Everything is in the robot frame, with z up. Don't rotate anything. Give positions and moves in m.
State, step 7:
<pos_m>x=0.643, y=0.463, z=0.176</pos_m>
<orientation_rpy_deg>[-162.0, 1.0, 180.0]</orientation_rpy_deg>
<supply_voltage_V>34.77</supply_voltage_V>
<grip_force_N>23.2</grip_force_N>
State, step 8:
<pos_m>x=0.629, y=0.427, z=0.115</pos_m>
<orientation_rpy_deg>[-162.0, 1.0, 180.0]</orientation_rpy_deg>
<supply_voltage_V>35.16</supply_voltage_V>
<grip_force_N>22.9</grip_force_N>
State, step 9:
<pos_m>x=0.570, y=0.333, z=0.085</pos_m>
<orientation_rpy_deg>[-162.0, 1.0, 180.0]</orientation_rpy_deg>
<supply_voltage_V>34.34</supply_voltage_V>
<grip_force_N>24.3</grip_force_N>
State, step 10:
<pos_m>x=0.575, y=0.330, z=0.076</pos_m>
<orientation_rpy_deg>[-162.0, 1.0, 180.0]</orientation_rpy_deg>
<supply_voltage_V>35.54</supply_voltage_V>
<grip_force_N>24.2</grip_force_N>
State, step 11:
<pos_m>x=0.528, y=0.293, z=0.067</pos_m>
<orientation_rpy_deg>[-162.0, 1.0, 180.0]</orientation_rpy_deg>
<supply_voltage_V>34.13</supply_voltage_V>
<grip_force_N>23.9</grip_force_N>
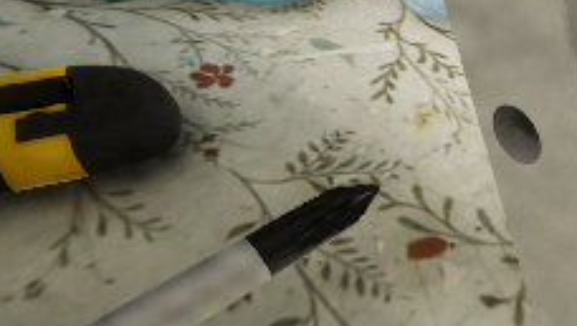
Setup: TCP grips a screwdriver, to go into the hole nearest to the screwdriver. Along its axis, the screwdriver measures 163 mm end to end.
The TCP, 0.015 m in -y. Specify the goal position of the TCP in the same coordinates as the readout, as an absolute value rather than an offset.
x=0.528, y=0.278, z=0.067
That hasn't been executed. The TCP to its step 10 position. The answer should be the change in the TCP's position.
x=0.047, y=0.037, z=0.009
